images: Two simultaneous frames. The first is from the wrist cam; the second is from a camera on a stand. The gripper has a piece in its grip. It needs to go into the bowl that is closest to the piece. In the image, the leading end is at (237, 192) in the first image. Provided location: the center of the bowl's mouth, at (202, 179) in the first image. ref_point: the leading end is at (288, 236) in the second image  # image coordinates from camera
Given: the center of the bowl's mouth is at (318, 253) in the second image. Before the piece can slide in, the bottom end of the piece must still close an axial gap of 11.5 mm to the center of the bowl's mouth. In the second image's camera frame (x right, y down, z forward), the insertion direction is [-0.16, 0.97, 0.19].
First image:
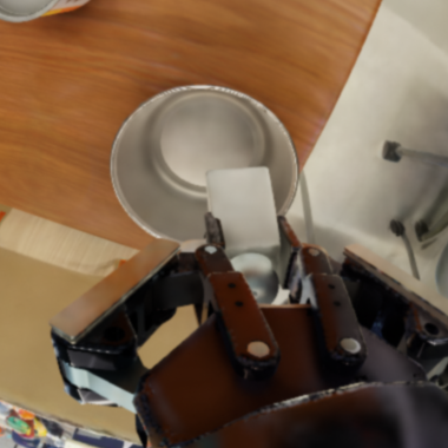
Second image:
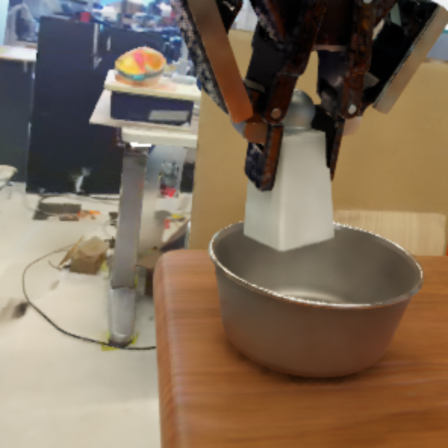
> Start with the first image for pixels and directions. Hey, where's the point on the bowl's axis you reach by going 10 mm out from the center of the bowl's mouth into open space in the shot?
(201, 188)
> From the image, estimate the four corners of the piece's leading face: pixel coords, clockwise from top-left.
(205, 169), (268, 165), (265, 213), (208, 216)
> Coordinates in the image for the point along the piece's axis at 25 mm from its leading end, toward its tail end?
(241, 221)
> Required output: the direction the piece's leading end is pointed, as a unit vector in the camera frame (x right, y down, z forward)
[0.08, -0.69, 0.72]
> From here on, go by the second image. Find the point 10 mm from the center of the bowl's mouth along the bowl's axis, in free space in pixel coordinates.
(321, 236)
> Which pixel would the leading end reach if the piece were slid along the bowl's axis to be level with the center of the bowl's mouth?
(285, 257)
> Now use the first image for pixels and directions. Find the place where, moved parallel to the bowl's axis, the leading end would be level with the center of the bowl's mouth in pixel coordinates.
(236, 182)
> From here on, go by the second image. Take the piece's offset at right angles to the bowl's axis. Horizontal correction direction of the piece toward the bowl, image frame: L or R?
R
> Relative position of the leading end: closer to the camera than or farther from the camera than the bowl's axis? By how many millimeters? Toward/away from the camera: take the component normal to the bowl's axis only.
12.0 mm closer
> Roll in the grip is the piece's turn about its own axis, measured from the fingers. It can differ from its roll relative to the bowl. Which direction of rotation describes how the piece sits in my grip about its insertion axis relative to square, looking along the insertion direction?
Counterclockwise
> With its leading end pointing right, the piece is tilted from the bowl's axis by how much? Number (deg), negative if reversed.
8
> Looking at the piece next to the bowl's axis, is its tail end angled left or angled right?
left
